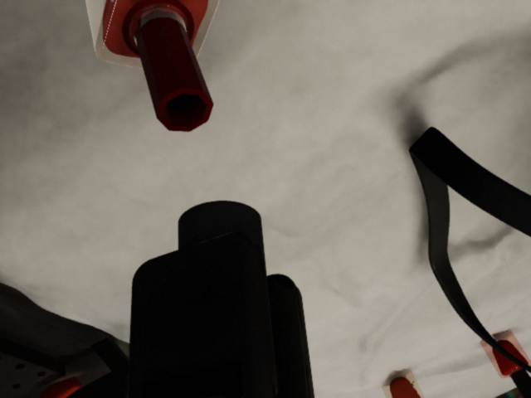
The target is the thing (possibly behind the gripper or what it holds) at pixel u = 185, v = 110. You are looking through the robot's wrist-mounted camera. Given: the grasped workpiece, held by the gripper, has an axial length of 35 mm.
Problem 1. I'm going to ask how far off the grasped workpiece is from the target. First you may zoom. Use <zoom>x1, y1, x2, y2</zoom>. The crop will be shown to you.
<zoom>100, 20, 350, 270</zoom>
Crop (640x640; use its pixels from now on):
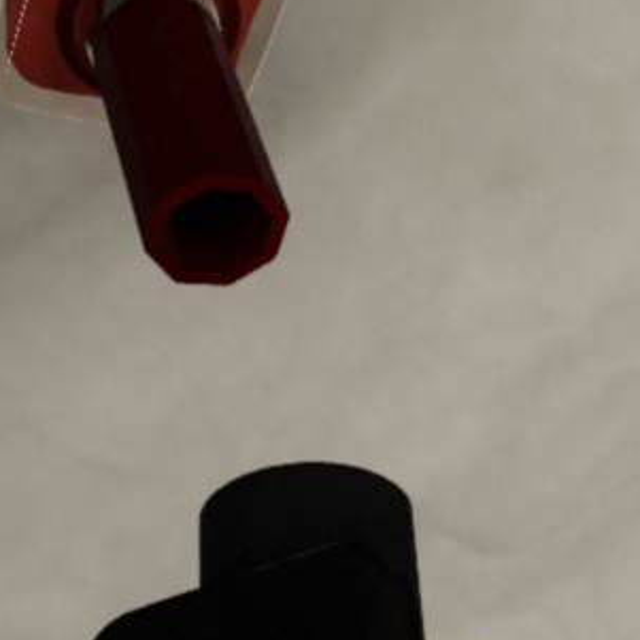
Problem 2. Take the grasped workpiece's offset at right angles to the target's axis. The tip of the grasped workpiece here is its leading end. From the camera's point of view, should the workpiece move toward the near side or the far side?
Toward the near side.
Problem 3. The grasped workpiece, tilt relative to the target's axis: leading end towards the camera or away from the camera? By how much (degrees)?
towards, 5°
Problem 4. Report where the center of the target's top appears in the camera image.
(217, 232)
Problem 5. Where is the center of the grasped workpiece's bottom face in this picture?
(306, 516)
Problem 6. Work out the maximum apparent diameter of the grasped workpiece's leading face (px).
213 px
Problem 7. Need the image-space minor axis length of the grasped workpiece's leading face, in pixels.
105 px
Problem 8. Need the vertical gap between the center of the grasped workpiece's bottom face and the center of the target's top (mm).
25.6 mm
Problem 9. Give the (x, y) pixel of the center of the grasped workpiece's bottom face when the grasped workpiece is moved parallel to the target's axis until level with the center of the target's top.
(235, 299)
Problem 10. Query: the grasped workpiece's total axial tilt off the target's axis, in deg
14°
